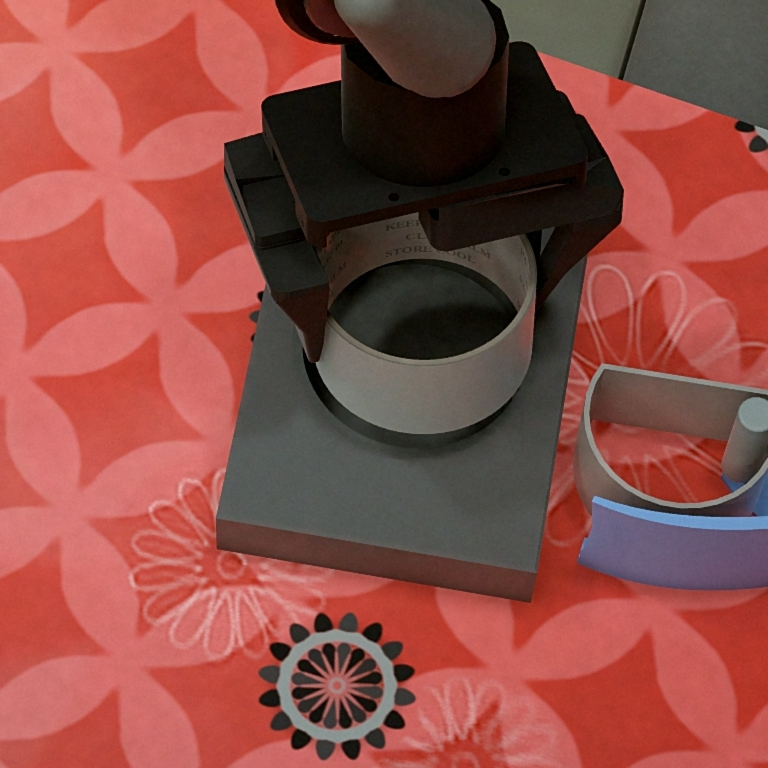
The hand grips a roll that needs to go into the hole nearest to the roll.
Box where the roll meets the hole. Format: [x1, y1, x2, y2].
[180, 170, 570, 560]
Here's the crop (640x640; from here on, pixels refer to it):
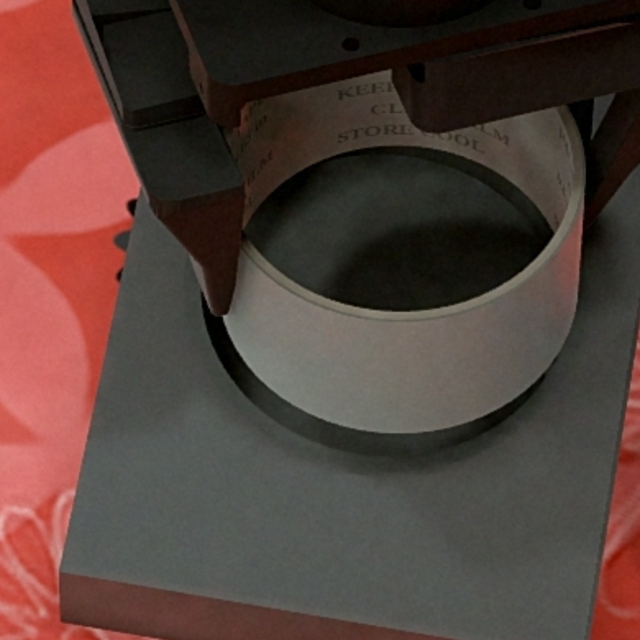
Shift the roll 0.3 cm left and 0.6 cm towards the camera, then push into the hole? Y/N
No. That move goes the wrong way. Swing the roll's top 3° right and 7° towards the camera, pivoting on its leading end. Shift the roll 0.3 cm left and 0.6 cm away from the camera. Then push it straight in.
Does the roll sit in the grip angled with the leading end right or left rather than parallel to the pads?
Right
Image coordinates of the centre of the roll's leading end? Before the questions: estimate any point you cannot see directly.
(398, 281)
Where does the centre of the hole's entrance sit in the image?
(386, 288)
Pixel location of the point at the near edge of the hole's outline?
(368, 455)
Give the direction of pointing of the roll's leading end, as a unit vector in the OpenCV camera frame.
[0.00, 0.55, 0.83]
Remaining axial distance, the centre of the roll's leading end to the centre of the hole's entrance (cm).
1.6 cm
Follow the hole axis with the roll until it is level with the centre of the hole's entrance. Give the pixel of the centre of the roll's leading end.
(394, 312)
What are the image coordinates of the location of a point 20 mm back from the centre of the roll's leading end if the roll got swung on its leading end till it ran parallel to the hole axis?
(402, 241)
